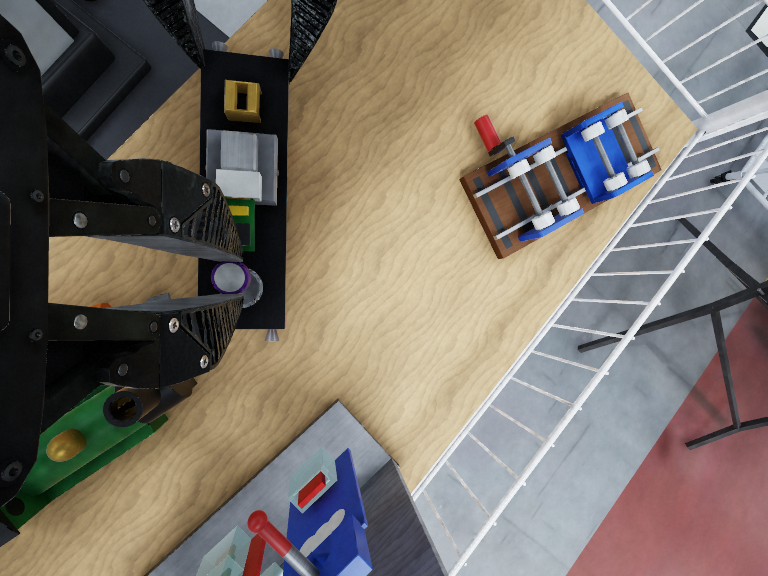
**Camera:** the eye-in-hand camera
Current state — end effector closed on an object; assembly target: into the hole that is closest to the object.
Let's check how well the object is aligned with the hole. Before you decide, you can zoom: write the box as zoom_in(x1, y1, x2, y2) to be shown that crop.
zoom_in(180, 230, 280, 330)
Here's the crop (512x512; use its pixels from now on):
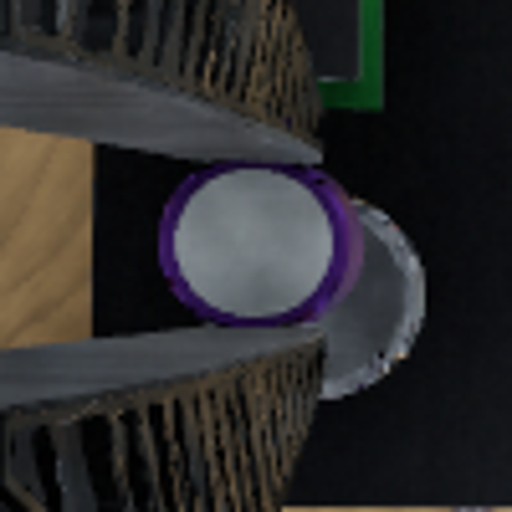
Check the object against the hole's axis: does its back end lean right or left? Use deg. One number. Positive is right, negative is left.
0.2
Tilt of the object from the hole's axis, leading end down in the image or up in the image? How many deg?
down, 0.1°
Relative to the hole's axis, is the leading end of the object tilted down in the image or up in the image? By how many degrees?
down, 0.1°
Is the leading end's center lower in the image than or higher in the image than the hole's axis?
higher
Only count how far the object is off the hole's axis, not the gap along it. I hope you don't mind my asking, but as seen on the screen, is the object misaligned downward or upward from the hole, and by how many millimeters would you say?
Upward, 5.4 mm
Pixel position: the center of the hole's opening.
[309, 295]
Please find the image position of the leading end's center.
[274, 244]
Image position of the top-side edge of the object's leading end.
[273, 157]
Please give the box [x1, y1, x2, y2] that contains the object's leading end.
[181, 157, 365, 331]
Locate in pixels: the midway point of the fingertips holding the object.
[275, 243]
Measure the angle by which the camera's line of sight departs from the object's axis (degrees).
10.6°
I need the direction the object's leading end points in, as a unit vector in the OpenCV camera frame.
[-0.18, -0.01, 0.98]
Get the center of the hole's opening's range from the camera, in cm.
23.1 cm
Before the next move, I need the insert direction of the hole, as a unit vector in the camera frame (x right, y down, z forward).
[-0.18, -0.01, 0.98]
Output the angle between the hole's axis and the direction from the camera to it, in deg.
9.9°
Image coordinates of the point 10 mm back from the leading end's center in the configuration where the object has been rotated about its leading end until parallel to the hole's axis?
[253, 243]
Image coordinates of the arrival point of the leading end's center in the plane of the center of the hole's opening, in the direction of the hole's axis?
[295, 245]
